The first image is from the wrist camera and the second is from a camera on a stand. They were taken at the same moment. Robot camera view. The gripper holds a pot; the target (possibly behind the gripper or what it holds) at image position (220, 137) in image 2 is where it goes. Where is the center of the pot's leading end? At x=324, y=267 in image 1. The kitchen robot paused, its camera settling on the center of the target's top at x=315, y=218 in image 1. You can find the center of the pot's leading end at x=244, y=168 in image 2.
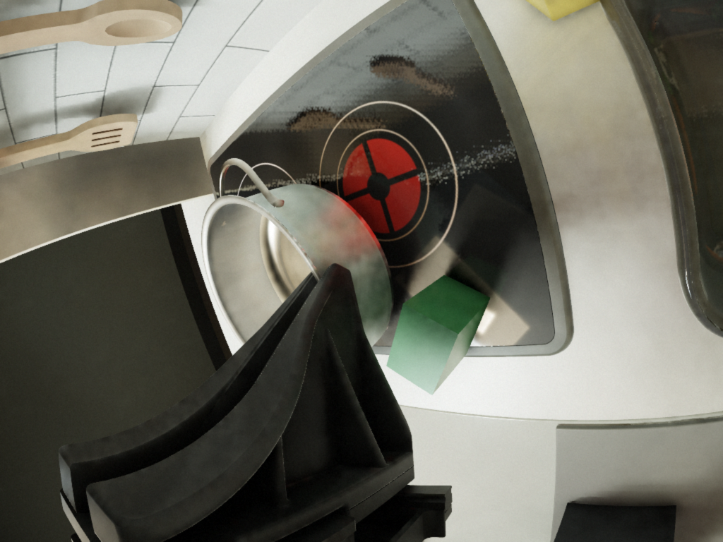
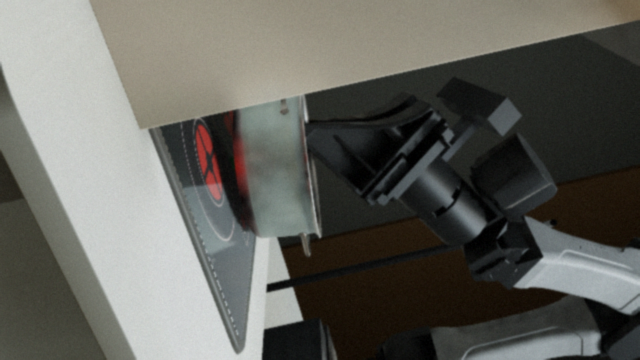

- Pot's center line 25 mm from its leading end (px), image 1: x=295, y=284
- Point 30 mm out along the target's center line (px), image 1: x=278, y=228
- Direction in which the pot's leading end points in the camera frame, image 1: [0.60, -0.40, 0.69]
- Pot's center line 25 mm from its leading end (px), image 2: x=276, y=164
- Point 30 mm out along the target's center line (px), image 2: x=258, y=127
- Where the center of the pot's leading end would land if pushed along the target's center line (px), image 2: x=233, y=171
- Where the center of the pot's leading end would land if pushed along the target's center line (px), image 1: x=334, y=263
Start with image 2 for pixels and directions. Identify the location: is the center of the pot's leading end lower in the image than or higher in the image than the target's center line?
Lower
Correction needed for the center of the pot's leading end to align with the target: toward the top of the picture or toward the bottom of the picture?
Up
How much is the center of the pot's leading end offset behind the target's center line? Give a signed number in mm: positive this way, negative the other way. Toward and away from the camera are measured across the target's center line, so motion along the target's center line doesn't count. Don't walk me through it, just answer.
+16
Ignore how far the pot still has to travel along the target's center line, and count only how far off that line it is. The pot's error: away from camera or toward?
Away from the camera.
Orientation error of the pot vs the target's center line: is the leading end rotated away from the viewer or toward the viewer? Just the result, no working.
Toward
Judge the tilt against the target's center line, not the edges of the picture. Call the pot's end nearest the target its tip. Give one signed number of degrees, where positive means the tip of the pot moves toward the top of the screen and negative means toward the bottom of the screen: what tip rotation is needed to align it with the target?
-6
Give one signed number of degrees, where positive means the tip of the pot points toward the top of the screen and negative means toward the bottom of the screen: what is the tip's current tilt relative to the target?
6
